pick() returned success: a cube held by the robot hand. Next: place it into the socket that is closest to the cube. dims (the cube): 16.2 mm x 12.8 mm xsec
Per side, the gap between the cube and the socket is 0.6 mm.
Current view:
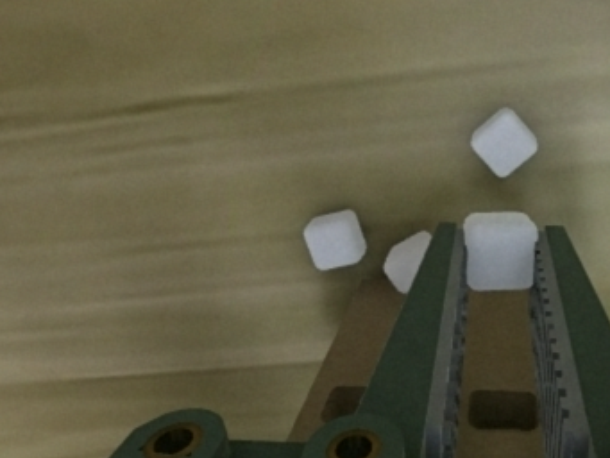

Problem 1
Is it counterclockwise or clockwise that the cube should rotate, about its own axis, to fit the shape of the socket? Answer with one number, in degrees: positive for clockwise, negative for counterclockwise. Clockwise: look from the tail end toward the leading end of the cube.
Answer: +10
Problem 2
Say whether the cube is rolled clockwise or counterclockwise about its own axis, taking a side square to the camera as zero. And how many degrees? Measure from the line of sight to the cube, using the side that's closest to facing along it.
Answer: counterclockwise, 11 deg
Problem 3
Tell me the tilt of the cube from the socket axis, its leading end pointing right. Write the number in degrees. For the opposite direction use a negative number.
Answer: 0
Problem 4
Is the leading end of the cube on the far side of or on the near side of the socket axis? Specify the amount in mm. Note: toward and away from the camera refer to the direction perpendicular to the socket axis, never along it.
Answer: far side, 6.9 mm
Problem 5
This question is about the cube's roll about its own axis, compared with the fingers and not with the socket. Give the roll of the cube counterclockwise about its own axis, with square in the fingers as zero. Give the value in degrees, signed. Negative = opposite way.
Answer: +9
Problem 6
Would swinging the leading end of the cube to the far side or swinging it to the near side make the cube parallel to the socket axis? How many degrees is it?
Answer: far side, 4 deg
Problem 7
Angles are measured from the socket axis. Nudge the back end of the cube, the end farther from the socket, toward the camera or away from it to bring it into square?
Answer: Toward the camera
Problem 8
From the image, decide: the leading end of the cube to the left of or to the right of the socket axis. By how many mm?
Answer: left, 2.1 mm
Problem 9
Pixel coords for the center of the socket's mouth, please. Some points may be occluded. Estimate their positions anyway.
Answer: (503, 409)
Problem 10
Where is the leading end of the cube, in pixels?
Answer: (498, 282)
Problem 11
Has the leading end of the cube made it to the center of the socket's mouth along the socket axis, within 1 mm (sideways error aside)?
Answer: no
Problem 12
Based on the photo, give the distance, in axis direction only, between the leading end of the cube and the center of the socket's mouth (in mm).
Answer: 31.7 mm
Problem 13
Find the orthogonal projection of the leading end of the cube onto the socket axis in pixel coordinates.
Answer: (506, 296)
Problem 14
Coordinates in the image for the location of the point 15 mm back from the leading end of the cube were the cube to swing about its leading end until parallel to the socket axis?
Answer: (499, 224)
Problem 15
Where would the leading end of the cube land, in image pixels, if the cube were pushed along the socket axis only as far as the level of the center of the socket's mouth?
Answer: (495, 390)
